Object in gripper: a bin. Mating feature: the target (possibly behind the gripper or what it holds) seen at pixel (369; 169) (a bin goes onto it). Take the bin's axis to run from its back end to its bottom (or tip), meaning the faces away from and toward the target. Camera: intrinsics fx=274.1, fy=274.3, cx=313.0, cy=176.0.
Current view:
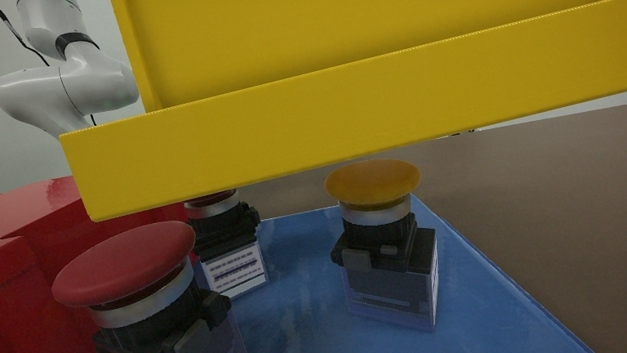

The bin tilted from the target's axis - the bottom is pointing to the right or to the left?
Right
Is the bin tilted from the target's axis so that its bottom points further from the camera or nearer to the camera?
Nearer
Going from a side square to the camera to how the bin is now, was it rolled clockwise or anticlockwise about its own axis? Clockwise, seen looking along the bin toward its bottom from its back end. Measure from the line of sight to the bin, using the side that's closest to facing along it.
Anticlockwise
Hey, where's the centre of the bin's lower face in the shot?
x=359, y=135
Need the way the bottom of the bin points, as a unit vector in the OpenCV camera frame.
[0.24, 0.96, 0.15]
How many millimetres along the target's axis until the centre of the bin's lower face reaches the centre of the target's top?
15.4 mm
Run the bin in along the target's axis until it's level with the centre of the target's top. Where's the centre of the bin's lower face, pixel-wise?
x=363, y=171
